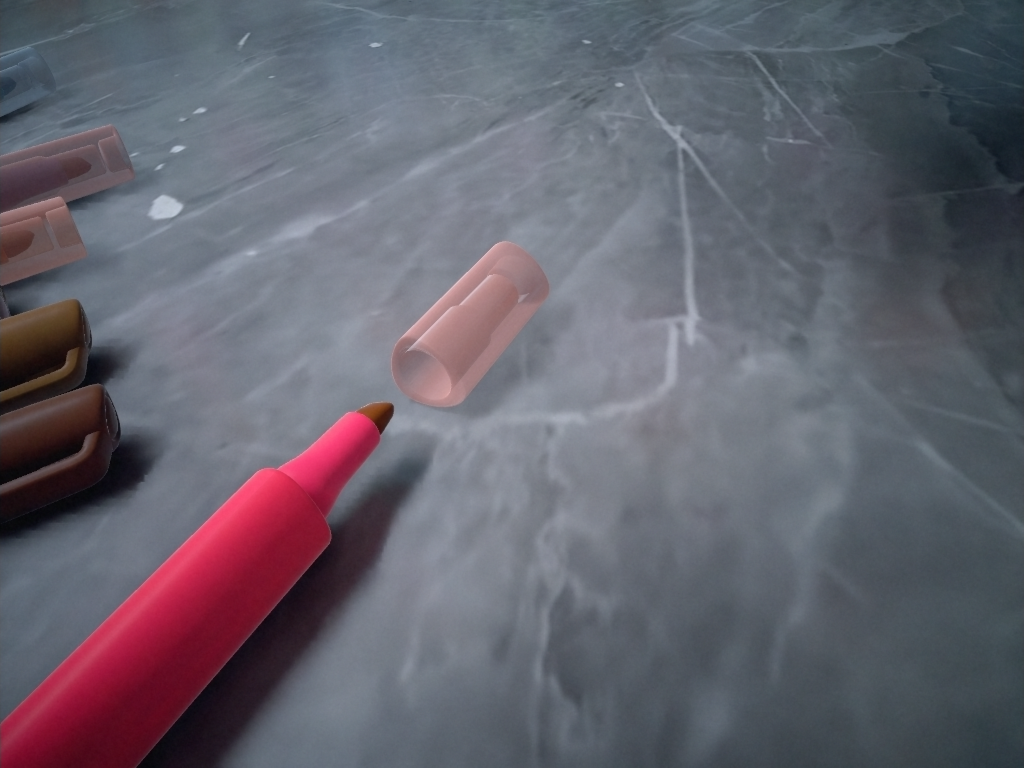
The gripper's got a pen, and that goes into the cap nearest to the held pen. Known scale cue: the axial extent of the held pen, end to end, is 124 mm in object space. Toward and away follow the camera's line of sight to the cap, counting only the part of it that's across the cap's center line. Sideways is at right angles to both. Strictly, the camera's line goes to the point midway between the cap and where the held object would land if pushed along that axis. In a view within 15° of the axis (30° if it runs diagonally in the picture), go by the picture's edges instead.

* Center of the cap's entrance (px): (424, 375)
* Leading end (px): (389, 403)
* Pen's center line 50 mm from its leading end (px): (179, 627)
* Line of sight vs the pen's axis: 54.2 degrees
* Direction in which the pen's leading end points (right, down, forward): [0.47, -0.58, 0.66]
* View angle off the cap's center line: 51.8 degrees
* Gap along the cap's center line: 11 mm
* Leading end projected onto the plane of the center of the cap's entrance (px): (423, 366)

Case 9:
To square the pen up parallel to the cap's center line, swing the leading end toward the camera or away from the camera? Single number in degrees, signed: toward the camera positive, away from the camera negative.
+0.3

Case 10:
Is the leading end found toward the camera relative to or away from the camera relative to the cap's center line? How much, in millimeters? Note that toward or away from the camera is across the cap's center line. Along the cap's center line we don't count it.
Toward, 2 mm
